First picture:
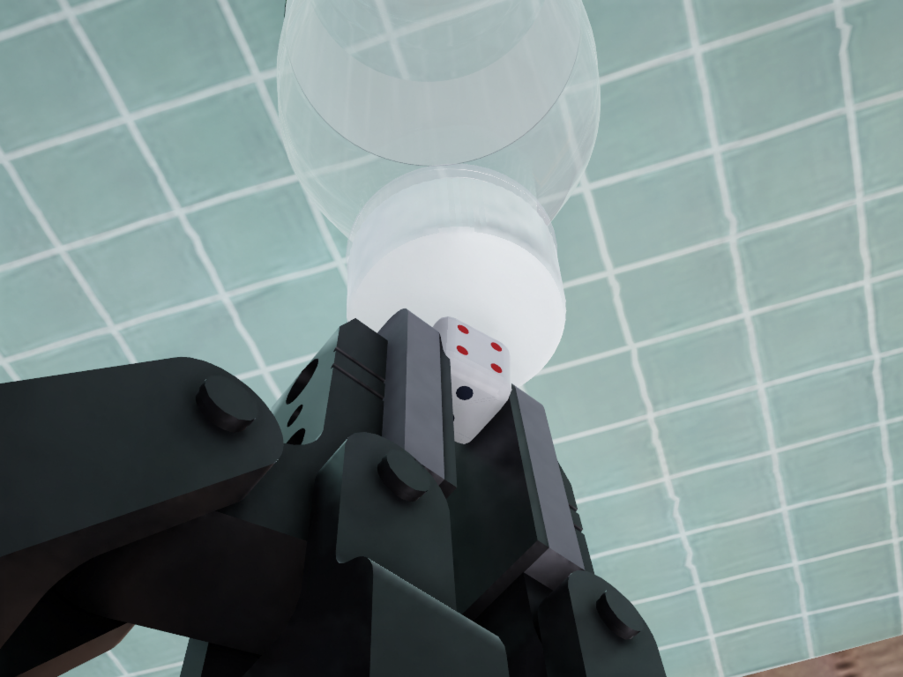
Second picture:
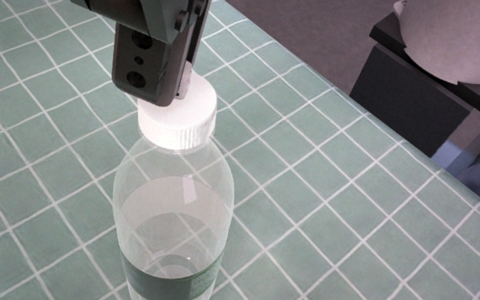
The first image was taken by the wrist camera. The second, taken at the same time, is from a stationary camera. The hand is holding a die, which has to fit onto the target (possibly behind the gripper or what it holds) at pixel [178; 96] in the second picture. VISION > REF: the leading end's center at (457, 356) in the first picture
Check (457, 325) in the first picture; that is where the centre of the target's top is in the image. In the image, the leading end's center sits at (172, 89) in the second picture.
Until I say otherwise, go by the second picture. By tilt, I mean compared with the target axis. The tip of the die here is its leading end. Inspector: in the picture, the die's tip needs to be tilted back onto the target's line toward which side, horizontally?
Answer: Right
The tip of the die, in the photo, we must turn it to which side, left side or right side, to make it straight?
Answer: right
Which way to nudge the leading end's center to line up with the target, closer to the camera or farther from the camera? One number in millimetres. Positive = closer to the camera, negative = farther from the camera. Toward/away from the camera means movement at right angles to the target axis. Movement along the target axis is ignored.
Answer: -0.6
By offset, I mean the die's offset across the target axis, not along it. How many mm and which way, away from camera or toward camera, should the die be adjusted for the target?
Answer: 0.6 mm away from the camera.
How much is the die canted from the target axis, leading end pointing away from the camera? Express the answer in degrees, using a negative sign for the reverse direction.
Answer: -5
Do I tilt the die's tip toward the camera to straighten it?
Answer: No.
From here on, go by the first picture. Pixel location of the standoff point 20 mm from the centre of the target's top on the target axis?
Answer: (465, 421)
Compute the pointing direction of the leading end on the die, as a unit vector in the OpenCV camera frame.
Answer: [0.03, -0.53, 0.85]
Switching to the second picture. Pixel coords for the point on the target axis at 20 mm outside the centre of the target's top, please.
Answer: (179, 56)
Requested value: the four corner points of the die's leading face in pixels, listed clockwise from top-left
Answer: (161, 77), (190, 83), (184, 103), (153, 96)
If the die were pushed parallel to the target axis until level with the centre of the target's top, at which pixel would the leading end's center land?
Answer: (172, 97)
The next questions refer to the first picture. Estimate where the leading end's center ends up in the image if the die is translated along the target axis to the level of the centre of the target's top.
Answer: (456, 338)
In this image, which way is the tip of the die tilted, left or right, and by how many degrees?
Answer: Right, 4 degrees
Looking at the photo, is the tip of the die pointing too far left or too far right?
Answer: It's pointing too far right.
